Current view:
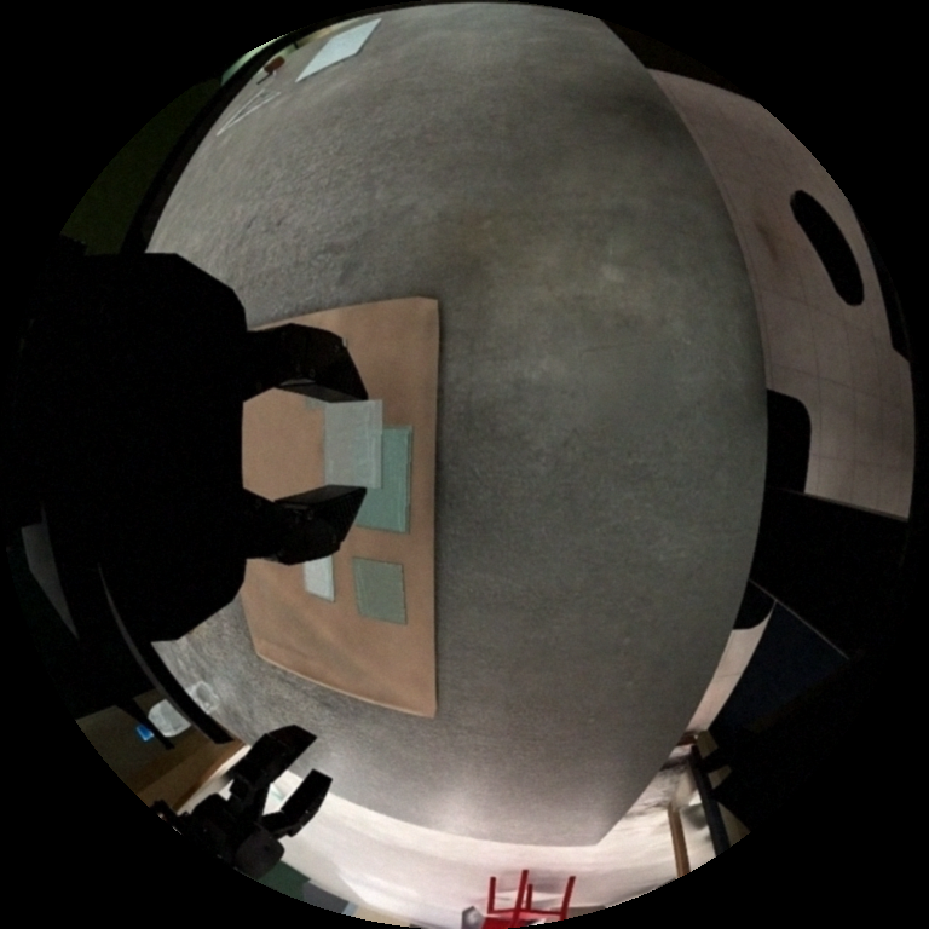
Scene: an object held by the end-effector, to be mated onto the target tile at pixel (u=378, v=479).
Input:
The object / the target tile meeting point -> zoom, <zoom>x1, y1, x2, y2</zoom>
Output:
<zoom>220, 290, 540, 610</zoom>
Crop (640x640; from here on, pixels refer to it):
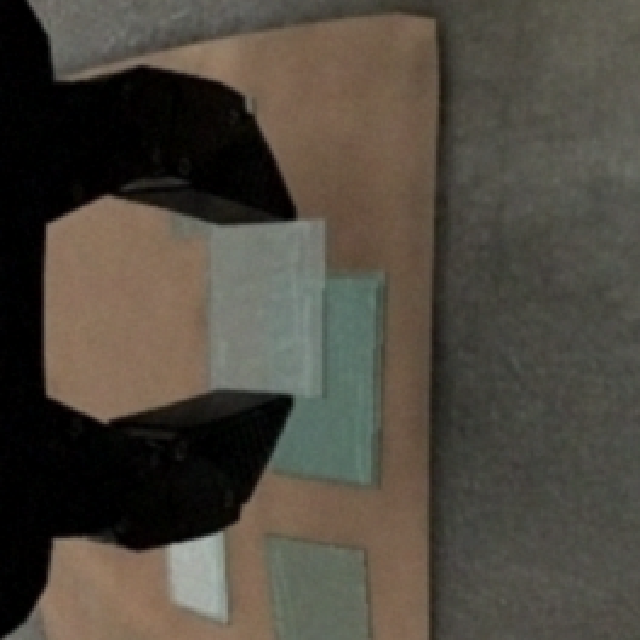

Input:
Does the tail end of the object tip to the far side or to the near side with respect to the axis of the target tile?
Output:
near side

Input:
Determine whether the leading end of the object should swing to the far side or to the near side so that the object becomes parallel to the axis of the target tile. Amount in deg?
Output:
near side, 3°

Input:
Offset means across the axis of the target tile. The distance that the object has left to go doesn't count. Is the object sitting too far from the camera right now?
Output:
Yes

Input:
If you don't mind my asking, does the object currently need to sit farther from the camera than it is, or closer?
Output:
closer

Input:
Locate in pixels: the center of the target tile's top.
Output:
[316, 379]

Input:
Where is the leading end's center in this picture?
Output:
[266, 307]

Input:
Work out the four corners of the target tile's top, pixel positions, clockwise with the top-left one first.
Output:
[267, 276], [377, 279], [371, 486], [264, 468]

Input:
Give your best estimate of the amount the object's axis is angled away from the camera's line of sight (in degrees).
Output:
30°

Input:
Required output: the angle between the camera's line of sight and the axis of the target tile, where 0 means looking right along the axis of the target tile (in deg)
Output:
30°

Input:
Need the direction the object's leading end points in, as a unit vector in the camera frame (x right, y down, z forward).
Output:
[0.18, -0.07, 0.98]

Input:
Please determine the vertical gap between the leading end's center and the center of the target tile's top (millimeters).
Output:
24.6 mm

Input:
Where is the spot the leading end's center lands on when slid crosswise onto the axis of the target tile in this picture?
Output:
[279, 387]

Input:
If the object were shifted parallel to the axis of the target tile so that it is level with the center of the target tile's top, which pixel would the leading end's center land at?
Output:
[304, 307]
